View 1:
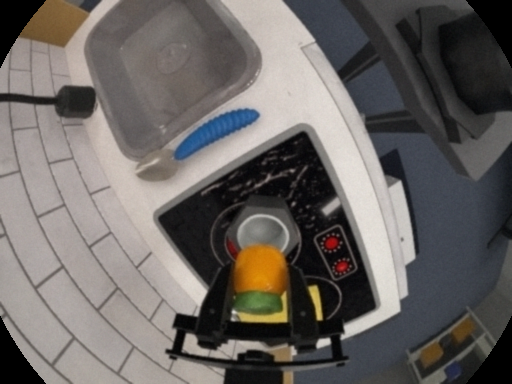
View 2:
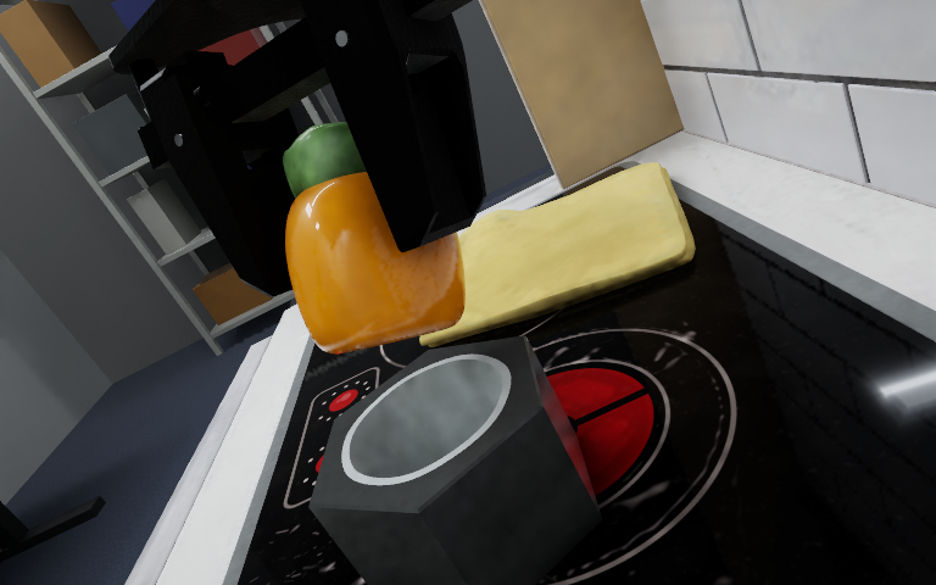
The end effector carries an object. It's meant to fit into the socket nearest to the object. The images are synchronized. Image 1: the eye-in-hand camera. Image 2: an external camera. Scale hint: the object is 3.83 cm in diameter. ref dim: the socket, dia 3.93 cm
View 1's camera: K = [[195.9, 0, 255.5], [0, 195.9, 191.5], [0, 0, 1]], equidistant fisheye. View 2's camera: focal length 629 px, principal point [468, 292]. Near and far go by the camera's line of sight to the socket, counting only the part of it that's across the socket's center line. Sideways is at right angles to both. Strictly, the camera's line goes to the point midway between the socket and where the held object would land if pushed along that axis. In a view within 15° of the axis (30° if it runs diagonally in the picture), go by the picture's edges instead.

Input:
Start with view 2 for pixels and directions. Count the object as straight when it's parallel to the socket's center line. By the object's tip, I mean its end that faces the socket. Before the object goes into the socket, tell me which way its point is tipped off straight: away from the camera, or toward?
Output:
Toward

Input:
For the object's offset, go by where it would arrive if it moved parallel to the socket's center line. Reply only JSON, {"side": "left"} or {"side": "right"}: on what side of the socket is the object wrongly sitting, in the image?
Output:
{"side": "right"}

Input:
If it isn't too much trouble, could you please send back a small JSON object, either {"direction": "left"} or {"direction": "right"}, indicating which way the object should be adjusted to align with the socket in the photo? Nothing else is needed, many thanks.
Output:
{"direction": "left"}

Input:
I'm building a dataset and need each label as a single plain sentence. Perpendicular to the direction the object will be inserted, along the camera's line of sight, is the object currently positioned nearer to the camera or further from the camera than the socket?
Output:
It is positioned further from the camera.

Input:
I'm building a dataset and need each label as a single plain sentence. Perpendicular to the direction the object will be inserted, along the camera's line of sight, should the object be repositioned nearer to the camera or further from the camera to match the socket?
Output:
It should be repositioned nearer to the camera.

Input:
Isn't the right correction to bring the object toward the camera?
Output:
Yes

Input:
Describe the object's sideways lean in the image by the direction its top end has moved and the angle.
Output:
Right, 20.7°

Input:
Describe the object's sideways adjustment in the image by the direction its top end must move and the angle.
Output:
Left, 20.7°
